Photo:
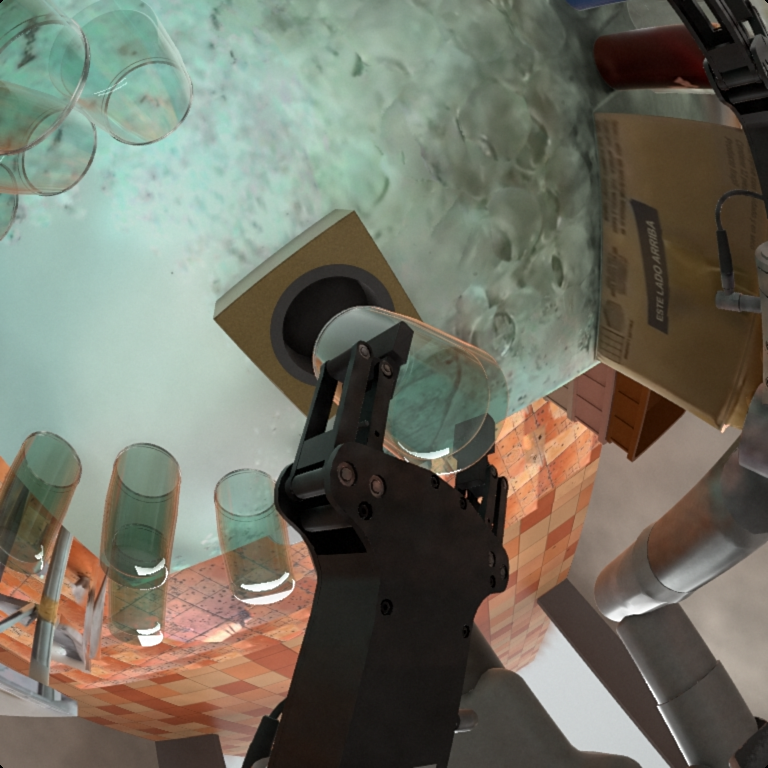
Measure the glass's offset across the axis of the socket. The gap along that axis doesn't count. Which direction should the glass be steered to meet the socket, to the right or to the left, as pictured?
It should be steered to the left.
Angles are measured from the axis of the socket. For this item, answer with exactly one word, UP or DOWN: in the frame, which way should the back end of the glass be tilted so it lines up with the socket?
DOWN
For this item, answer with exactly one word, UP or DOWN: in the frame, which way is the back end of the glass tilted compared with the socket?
UP
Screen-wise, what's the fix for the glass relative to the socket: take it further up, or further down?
Take it further up on the screen.
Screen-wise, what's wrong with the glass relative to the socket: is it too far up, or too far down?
It's too far down on the screen.
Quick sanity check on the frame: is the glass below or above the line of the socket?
Below
